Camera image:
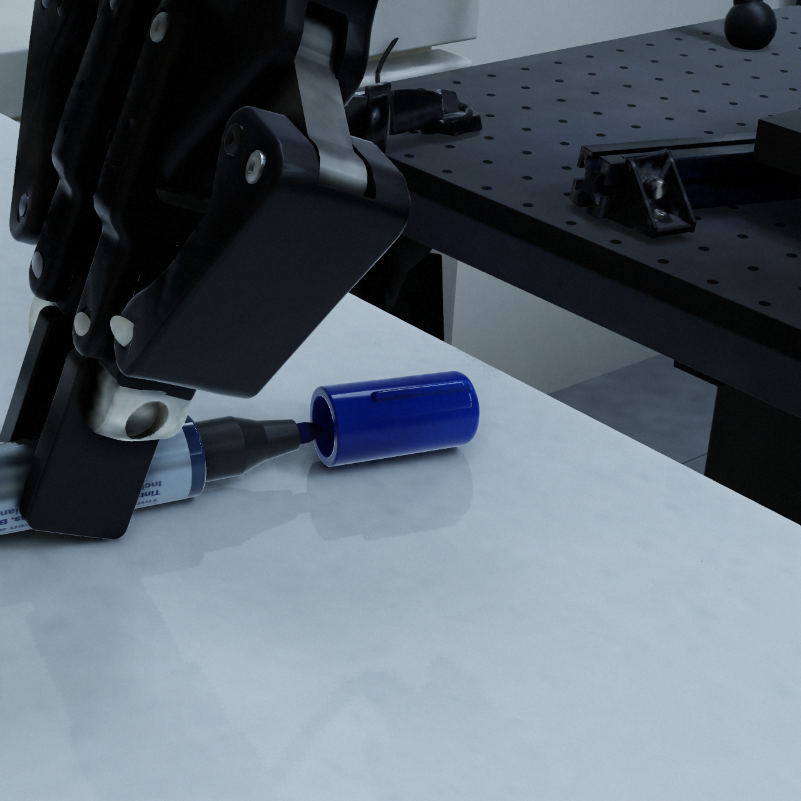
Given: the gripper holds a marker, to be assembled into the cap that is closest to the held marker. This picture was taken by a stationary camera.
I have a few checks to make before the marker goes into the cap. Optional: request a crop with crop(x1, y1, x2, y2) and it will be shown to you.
crop(220, 340, 370, 490)
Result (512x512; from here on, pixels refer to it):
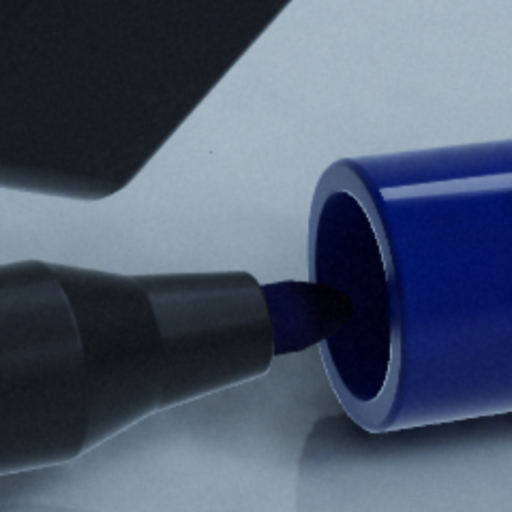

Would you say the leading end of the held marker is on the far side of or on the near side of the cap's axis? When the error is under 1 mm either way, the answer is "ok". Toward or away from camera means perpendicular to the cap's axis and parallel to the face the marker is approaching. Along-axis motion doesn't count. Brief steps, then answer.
Leading end at x=351, y=305, cap at x=353, y=295
Gap along the axis ≈ 0.1 mm
Pushed straight in, it lands at x=353, y=304
Its miss has a component of 1.2 px to the far side
Scale that way ≈ 5.18 px/mm
Offset = 1.2 / 5.18 = 0.2 mm
Answer: ok

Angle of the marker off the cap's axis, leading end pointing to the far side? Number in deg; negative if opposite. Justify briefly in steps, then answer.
Leading end at x=351, y=305
20 mm back along its center line: x=61, y=358
If it were straight, that would be at x=53, y=345
The difference has a component of 6.2 px to the near side
At about 4.55 px/mm, that's 6.2 / 4.55 = 1.4 mm
Its back end leans asin(1.4 / 20) = 4° that way, so its leading end points to the far side
Answer: 4

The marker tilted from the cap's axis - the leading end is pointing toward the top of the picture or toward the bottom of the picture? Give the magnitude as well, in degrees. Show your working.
Leading end at x=351, y=305
20 mm back along its center line: x=61, y=358
If it were straight, that would be at x=53, y=345
The difference has a component of 13.3 px toward the bottom of the picture
At about 15.92 px/mm, that's 13.3 / 15.92 = 0.8 mm
Its back end leans asin(0.8 / 20) = 2° that way, so its leading end points toward the top of the picture
Answer: 2° up

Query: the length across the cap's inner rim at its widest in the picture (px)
211

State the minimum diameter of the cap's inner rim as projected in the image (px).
70

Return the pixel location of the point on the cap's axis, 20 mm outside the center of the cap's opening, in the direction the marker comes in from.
x=54, y=336

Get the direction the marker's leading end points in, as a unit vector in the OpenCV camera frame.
[0.89, -0.16, 0.44]

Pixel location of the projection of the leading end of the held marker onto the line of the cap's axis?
x=351, y=296
